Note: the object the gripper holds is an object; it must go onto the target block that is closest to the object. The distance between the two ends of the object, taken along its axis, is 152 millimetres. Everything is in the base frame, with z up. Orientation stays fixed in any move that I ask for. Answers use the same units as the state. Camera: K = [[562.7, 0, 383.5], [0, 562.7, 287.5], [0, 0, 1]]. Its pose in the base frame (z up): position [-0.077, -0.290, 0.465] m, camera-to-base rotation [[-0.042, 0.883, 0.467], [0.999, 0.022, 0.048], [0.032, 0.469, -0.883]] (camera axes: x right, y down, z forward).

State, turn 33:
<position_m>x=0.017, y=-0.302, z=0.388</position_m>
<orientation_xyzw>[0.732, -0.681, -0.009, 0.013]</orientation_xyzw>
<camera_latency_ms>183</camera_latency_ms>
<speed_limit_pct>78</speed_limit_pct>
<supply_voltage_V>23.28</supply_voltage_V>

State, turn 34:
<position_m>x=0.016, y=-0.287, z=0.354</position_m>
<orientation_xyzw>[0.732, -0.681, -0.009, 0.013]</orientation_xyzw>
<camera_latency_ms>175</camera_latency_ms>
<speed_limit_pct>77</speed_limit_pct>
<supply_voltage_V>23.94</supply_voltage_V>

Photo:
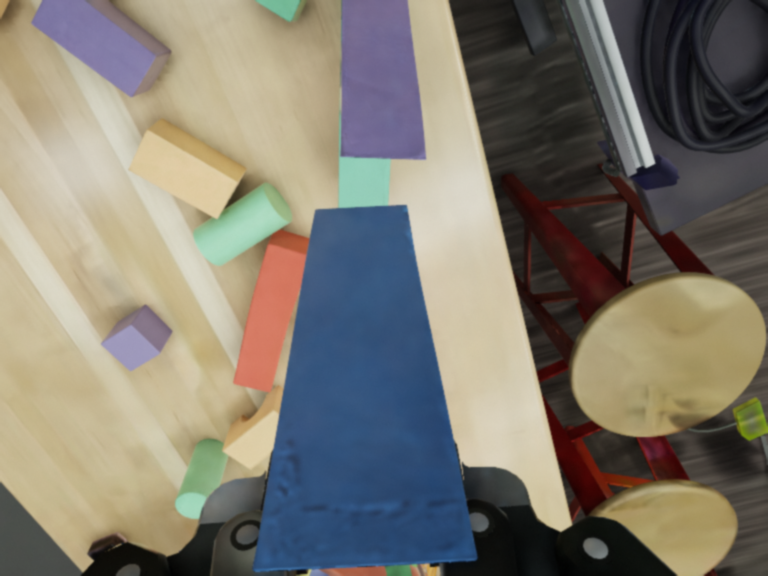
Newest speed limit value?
77%

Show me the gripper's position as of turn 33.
x=0.017, y=-0.302, z=0.388

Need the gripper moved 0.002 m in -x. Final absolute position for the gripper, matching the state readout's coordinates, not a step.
x=0.014, y=-0.287, z=0.354

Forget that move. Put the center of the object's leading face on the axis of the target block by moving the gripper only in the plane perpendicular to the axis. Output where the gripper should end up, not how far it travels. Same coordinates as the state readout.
x=0.008, y=-0.287, z=0.354
